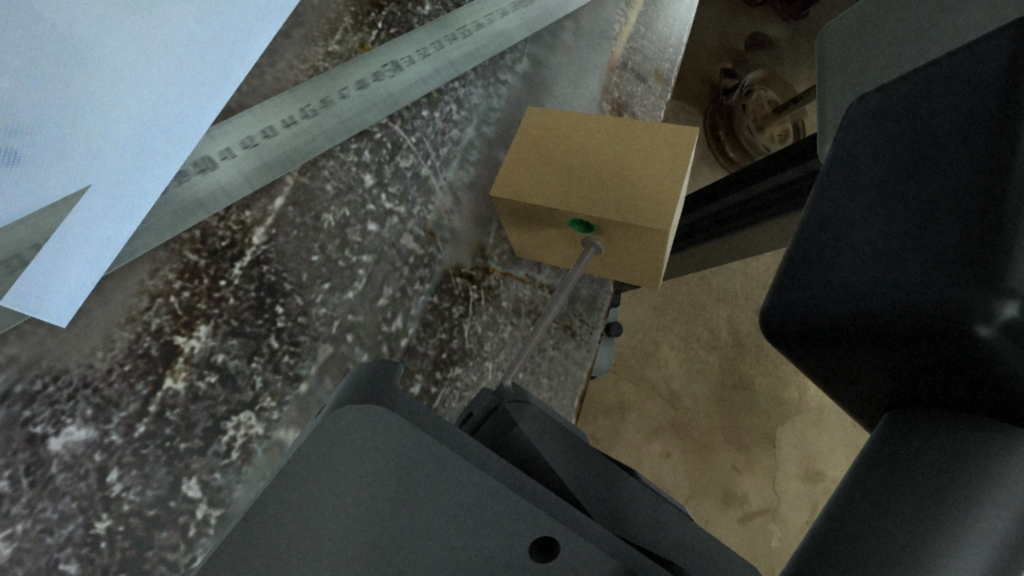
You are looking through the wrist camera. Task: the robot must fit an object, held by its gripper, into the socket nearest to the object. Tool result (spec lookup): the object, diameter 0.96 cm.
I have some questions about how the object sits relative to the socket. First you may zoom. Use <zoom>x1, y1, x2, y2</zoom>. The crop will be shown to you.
<zoom>560, 170, 710, 320</zoom>
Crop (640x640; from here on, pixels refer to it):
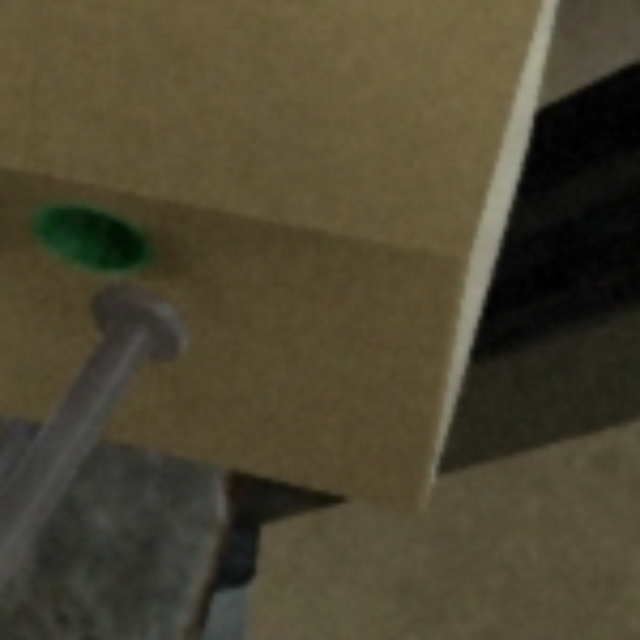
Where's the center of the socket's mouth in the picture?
(92, 239)
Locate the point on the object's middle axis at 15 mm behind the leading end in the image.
(69, 433)
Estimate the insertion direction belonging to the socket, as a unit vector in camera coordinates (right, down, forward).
[0.35, -0.88, 0.32]
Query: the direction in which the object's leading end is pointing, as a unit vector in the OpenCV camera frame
[0.53, -0.79, 0.31]
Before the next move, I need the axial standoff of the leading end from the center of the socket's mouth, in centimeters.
0.70
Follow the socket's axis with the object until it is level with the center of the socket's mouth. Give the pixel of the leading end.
(169, 246)
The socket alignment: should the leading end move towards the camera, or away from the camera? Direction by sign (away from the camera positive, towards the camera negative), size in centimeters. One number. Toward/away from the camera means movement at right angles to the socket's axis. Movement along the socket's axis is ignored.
0.34
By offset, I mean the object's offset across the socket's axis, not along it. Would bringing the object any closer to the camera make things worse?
Yes
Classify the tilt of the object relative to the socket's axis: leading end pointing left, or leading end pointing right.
Right
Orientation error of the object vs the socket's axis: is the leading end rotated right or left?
Right
